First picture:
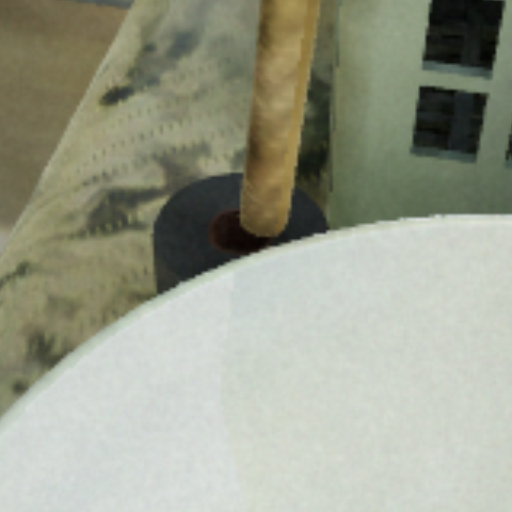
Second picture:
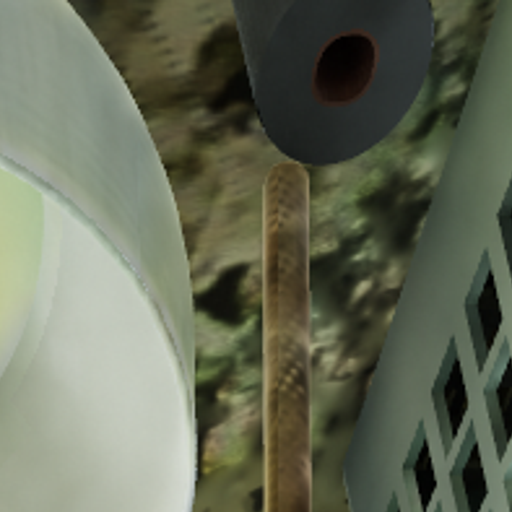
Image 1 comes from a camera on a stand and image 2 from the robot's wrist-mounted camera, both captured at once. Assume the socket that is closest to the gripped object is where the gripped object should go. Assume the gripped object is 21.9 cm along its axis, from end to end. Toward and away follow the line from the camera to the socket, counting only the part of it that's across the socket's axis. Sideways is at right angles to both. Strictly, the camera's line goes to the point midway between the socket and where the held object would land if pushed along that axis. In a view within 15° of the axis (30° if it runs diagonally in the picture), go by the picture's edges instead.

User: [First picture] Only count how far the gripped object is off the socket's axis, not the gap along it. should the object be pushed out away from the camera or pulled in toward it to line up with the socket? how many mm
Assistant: pushed out away from the camera, 8.7 mm

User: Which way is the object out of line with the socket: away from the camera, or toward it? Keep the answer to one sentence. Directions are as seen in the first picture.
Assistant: It is out of line toward the camera.

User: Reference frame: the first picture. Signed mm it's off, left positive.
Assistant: -2.5 mm

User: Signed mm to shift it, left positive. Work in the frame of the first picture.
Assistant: 2.5 mm

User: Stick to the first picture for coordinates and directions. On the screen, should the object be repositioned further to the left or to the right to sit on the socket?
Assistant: It should be repositioned further to the left.

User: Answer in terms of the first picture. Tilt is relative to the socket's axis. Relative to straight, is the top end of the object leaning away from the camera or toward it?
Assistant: It leans 11 degrees toward the camera.

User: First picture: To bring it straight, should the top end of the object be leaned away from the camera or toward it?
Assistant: Lean it 11 degrees away from the camera.

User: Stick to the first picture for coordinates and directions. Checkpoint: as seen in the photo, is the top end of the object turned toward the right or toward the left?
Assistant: right
